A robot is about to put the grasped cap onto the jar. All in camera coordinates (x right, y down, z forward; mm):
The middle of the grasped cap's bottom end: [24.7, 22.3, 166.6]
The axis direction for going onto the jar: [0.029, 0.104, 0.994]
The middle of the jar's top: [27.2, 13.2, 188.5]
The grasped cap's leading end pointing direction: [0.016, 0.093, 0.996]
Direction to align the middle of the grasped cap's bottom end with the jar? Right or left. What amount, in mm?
Right, 1.9 mm

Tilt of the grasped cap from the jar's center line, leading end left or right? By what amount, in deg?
Left, 1 deg

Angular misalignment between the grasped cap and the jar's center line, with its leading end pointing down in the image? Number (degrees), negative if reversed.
-1

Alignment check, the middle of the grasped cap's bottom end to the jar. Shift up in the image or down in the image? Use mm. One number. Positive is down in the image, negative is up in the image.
-11.4
